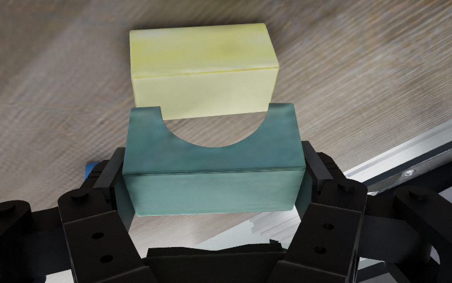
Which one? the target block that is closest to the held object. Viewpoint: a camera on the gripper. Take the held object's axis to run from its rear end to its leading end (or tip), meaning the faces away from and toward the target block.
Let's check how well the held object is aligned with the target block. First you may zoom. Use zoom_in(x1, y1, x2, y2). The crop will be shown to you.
zoom_in(100, 0, 370, 270)
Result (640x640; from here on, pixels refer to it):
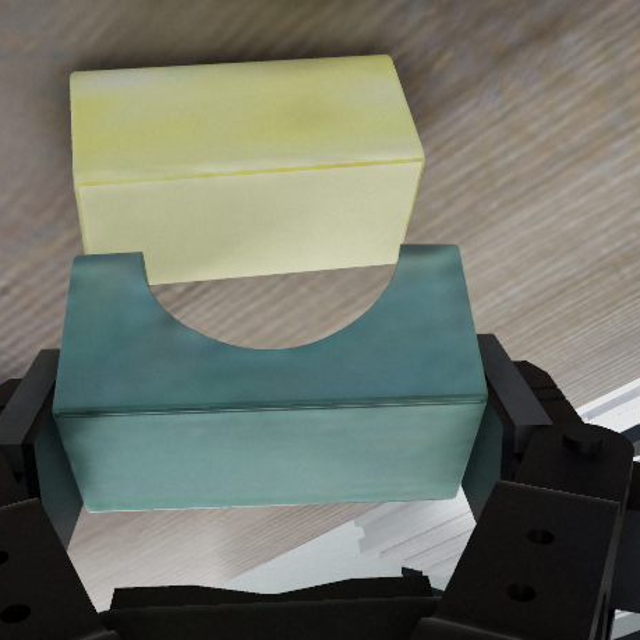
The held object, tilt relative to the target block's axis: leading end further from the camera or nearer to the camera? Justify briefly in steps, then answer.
Leading end at (267, 307)
20 mm back along its center line: (269, 407)
If it were straight, that would be at (284, 409)
The difference has a component of 4.0 px nearer to the camera
At about 3.21 px/mm, that's 4.0 / 3.21 = 1.2 mm
Its rear end leans asin(1.2 / 20) = 3° that way, so its leading end points further from the camera
Answer: Further
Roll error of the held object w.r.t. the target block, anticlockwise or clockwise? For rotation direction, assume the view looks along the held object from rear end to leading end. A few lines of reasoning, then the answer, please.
Across its leading end, its midline runs from (85, 313) to (446, 302)
Matched to the target block, that would run from (84, 307) to (444, 308)
So it's rolled about 3° anticlockwise
Answer: Anticlockwise
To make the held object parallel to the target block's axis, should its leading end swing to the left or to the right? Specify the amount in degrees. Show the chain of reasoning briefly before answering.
Leading end at (267, 307)
20 mm back along its center line: (269, 407)
If it were straight, that would be at (284, 409)
The difference has a component of 14.5 px to the left
At about 6.39 px/mm, that's 14.5 / 6.39 = 2.3 mm
Its rear end leans asin(2.3 / 20) = 7° that way, so its leading end points to the right
Answer: 7° left
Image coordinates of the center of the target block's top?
(251, 229)
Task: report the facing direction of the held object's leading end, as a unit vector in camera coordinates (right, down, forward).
[-0.04, -0.79, 0.61]
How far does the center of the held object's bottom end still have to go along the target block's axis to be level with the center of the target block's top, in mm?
17.5 mm
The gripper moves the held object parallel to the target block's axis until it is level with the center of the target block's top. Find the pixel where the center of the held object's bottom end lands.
(253, 230)
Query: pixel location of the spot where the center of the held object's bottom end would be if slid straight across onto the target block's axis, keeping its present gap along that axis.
(265, 307)
